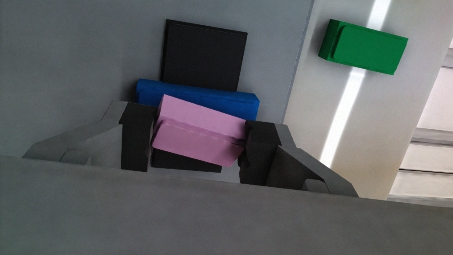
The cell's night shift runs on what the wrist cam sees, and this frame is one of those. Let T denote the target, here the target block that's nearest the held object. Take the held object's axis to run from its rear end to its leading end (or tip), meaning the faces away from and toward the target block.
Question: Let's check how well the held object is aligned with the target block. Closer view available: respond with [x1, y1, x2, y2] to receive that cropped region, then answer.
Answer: [90, 0, 340, 250]
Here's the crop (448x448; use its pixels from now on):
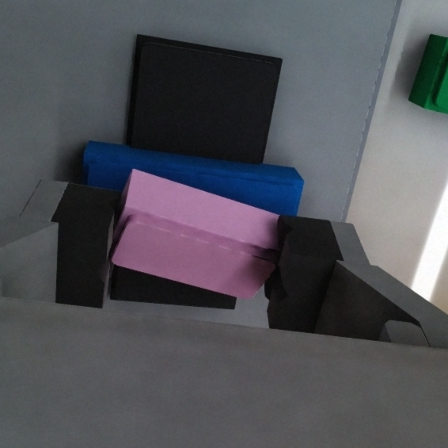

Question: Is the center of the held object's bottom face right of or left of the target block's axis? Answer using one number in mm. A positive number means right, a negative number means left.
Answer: 0.3

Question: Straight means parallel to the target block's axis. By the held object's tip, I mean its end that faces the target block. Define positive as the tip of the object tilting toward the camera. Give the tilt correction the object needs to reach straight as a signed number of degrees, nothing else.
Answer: -24

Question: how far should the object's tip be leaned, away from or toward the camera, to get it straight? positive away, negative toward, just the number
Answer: +24°

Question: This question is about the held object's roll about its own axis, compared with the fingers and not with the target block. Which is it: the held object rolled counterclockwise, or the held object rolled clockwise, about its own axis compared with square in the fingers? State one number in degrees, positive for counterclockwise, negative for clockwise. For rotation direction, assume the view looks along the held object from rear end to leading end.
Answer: -13

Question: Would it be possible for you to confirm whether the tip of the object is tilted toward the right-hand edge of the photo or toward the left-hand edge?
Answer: It is tilted toward the right-hand edge.

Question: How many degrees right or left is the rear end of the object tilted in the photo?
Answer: 11° left.

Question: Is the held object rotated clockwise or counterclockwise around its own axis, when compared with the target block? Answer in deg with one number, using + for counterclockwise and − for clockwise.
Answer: -12

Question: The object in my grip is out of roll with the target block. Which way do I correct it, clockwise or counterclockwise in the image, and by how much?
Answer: Counterclockwise, by 12°.
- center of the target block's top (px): (193, 204)
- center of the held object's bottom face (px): (197, 219)
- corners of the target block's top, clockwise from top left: (87, 159), (301, 186), (288, 244), (82, 222)
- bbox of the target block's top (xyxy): [82, 159, 301, 244]
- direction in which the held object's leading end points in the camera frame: [0.01, -0.75, 0.67]
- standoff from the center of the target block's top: 9.2 mm
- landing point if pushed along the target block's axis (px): (194, 203)
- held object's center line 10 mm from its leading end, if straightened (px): (201, 239)
